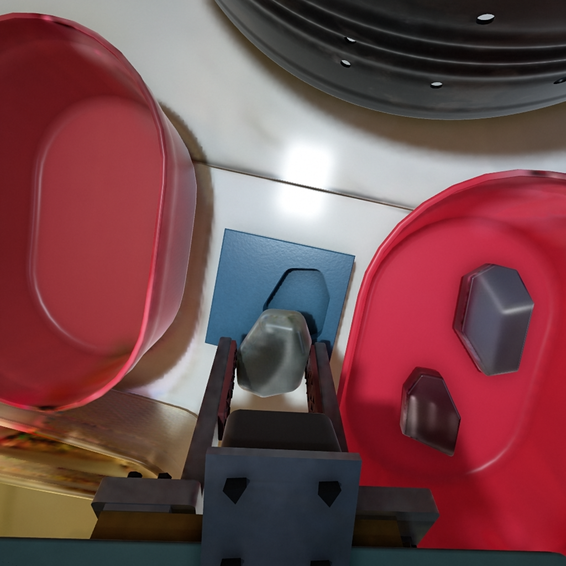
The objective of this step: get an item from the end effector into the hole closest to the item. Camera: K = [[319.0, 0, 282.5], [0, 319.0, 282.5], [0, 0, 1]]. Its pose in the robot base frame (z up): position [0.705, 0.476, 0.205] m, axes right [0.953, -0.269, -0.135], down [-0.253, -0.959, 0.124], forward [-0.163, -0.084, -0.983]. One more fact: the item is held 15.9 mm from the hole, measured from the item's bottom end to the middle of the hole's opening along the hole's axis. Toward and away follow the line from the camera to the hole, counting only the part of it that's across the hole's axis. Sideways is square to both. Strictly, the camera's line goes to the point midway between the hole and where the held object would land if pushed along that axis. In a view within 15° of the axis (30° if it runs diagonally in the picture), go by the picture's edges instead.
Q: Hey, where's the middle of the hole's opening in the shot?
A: (294, 307)
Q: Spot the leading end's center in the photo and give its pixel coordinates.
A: (276, 343)
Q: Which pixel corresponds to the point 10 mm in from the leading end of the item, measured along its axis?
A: (271, 354)
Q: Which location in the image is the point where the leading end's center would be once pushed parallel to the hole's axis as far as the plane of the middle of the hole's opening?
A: (280, 334)
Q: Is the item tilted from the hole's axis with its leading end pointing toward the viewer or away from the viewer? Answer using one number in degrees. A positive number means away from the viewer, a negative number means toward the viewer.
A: -12.5
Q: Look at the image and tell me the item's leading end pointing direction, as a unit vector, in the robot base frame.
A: [0.12, 0.18, -0.98]
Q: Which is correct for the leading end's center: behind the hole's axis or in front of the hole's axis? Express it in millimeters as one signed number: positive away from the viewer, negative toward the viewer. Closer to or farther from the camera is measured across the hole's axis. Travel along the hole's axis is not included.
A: 17.4
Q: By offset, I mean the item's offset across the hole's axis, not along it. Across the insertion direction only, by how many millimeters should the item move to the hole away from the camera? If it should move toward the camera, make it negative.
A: -17.4 mm
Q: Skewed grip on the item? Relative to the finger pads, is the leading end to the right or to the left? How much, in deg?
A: 13.1° right
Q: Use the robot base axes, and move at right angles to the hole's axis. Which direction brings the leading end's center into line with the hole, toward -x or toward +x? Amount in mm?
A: 11.7 mm +x
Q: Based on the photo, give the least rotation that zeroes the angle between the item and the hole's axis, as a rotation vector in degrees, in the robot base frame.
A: [-10, 7, 0]
